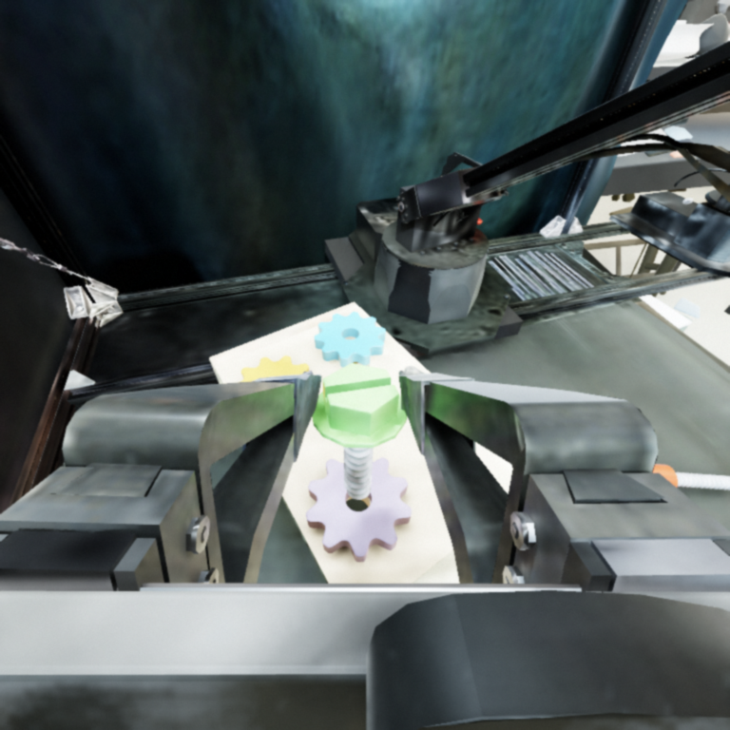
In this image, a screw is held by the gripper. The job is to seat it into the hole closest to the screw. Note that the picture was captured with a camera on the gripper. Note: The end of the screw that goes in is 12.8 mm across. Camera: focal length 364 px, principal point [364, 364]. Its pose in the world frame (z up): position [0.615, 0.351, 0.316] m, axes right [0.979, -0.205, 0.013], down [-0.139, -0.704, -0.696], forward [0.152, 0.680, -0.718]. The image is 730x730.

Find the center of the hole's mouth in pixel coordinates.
[358, 498]
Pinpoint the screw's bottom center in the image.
[358, 489]
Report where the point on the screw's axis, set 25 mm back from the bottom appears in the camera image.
[359, 451]
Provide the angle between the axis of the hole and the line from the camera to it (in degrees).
24.0
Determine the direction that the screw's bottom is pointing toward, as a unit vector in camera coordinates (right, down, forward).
[-0.03, 0.80, 0.60]
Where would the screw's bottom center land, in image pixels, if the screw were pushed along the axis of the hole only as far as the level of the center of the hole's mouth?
[358, 512]
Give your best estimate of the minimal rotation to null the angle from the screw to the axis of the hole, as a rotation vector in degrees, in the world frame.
[9, -3, 0]
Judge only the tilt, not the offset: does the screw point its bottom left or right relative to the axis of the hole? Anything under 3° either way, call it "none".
none
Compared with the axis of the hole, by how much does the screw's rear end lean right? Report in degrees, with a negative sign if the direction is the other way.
1.1
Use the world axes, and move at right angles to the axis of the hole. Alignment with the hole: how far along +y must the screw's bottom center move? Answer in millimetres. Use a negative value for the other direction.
7
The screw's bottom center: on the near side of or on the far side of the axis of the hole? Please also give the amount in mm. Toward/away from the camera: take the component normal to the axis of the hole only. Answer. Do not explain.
7 mm to the near side
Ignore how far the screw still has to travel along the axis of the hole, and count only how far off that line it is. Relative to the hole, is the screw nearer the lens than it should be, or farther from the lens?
Nearer
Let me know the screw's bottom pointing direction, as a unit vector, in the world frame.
[-0.05, -0.15, -0.99]
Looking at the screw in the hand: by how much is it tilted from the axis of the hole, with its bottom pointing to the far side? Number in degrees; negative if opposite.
-9.3
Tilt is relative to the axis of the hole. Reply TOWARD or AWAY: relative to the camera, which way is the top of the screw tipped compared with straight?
AWAY
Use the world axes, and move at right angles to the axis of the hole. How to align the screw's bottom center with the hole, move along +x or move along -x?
+x
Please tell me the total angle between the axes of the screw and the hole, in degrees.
9.3
